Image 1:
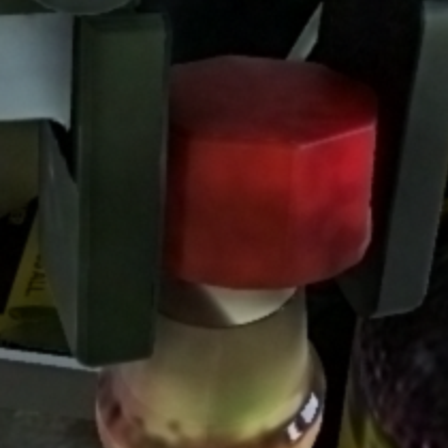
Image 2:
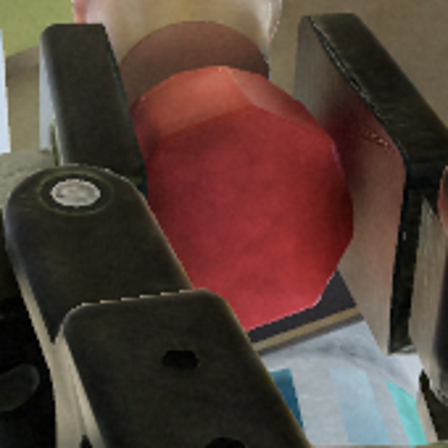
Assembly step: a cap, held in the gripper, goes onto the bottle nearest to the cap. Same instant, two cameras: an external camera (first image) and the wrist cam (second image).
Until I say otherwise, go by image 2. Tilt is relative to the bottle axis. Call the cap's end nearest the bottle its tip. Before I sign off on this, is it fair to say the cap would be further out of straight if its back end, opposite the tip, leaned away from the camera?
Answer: No
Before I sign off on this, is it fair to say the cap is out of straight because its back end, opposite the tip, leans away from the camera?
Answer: No
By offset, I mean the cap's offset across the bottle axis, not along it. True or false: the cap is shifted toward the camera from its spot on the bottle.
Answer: False
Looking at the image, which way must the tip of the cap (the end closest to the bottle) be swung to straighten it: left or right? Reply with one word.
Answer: right
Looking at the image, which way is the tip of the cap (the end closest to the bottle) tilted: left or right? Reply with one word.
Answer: left
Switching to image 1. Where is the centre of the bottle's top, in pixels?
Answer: [220, 266]
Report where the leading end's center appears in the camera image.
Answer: [250, 230]
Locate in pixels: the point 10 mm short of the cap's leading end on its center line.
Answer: [256, 138]
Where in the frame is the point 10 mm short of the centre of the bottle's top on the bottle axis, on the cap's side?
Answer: [223, 194]
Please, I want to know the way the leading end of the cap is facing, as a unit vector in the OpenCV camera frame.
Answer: [-0.09, 0.95, 0.29]
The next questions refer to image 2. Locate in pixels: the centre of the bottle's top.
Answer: [192, 88]
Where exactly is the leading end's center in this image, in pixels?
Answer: [210, 172]
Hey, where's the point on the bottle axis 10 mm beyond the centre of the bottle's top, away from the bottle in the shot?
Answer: [201, 138]
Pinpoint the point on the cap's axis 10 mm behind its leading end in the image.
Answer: [230, 207]
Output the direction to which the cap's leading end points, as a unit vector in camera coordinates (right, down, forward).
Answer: [-0.07, -0.24, 0.97]
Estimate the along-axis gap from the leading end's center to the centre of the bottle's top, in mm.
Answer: 9.2 mm
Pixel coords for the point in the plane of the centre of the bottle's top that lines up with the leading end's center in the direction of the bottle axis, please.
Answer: [201, 125]
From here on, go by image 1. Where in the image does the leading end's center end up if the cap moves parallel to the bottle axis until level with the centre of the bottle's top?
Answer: [246, 296]
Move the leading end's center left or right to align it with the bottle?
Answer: left
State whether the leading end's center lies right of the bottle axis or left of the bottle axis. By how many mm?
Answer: right, 3.0 mm
